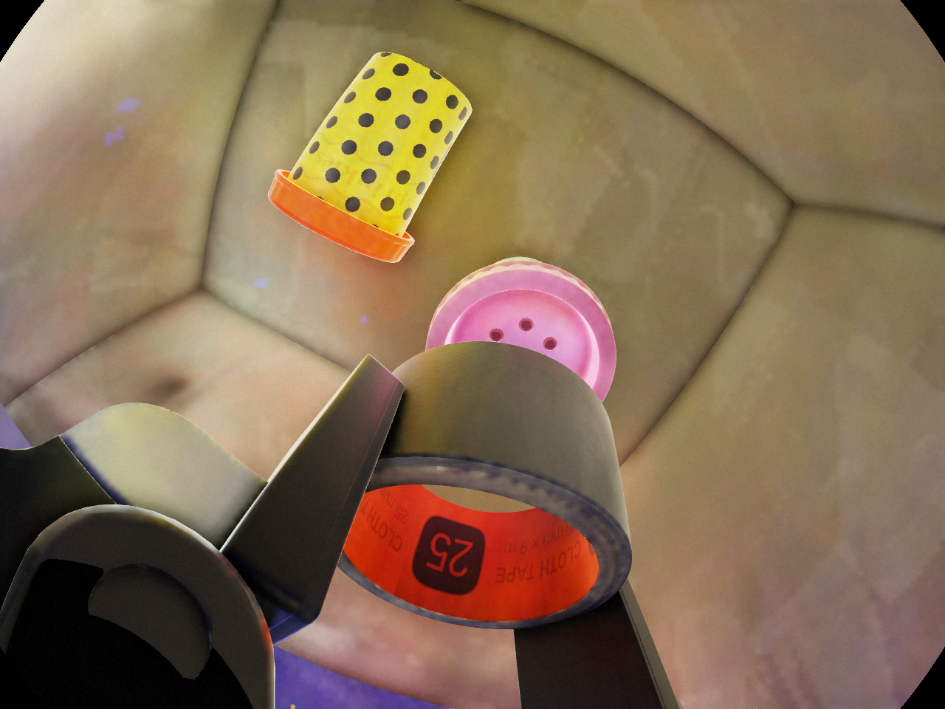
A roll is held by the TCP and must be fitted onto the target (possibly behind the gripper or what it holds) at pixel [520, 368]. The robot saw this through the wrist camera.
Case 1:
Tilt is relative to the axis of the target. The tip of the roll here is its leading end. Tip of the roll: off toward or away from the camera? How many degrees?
Toward, 4°
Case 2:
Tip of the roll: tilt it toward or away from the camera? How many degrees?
Away, 4°
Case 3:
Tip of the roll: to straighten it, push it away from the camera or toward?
Away
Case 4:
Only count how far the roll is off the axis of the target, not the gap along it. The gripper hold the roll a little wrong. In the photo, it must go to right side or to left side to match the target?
Right side
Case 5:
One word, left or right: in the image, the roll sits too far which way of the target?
left
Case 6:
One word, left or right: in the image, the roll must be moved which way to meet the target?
right
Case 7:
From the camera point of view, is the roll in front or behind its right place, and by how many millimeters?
Behind, 2.0 mm
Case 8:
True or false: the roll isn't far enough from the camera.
False
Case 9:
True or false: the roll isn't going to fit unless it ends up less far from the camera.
True
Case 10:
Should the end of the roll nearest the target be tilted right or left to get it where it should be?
left
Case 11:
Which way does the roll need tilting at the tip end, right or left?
Left
